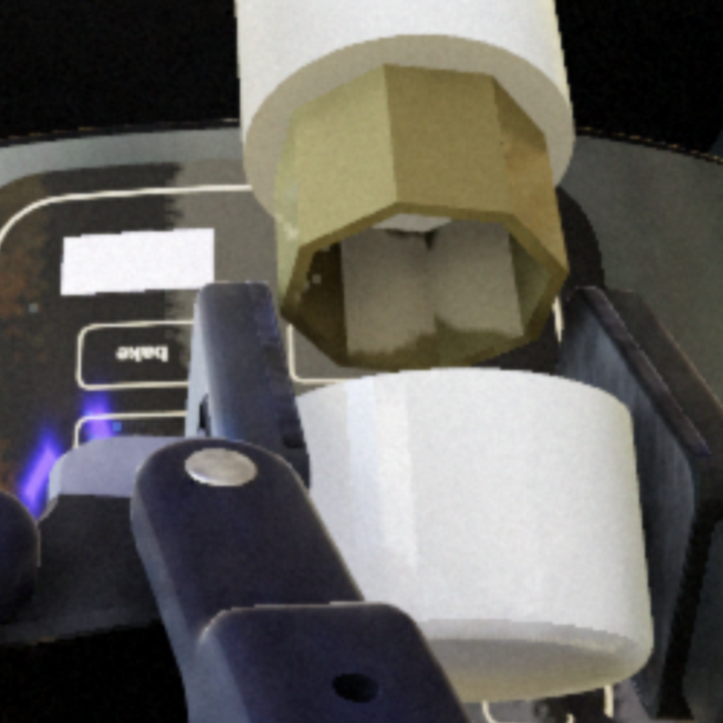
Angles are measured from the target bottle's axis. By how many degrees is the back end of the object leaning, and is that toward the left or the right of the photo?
2°, toward the left.

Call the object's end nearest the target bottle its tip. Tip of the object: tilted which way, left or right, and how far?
2° to the right

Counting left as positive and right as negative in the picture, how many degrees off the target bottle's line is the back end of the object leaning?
2°

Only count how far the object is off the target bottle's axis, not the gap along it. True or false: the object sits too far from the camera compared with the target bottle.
True

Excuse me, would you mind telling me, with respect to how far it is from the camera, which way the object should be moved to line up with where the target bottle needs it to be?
Nearer the camera

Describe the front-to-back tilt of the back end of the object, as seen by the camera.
Leaning away from the camera

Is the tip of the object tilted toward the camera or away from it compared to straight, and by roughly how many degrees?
Toward the camera, 15°

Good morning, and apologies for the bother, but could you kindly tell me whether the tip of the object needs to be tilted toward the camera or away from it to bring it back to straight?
Away
